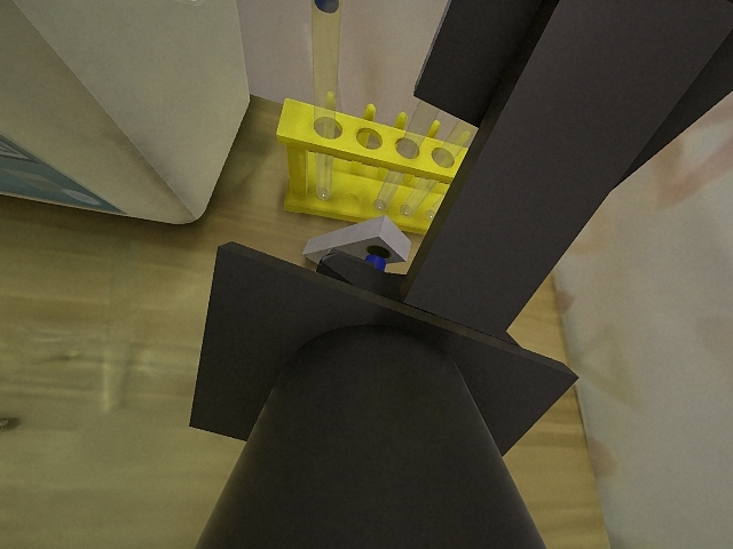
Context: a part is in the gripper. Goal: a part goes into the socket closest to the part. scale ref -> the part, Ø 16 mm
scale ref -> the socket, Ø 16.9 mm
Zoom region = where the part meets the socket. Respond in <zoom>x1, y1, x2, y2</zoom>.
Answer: <zoom>320, 210, 440, 330</zoom>
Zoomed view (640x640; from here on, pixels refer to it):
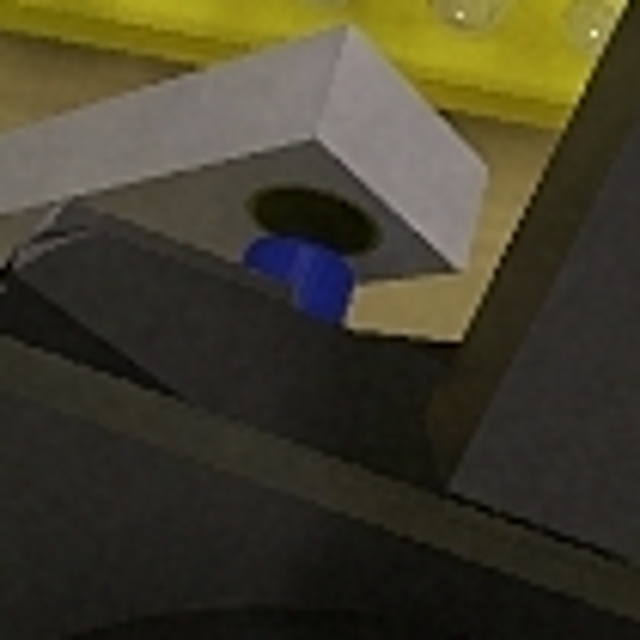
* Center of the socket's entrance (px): (313, 222)
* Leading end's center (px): (301, 261)
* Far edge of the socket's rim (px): (305, 249)
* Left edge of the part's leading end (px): (245, 245)
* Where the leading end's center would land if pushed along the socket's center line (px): (308, 236)

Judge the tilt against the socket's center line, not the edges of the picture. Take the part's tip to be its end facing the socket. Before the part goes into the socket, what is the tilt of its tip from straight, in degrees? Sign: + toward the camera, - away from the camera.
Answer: +5°

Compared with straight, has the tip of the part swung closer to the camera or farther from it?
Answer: closer

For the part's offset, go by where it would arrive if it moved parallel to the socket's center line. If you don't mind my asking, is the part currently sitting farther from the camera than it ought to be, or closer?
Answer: farther

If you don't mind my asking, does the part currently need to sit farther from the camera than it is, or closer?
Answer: closer

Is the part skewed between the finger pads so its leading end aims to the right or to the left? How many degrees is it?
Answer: Hard to tell from this view: probably between 53° left and 20° right. I'd look again from closer, or from another side.
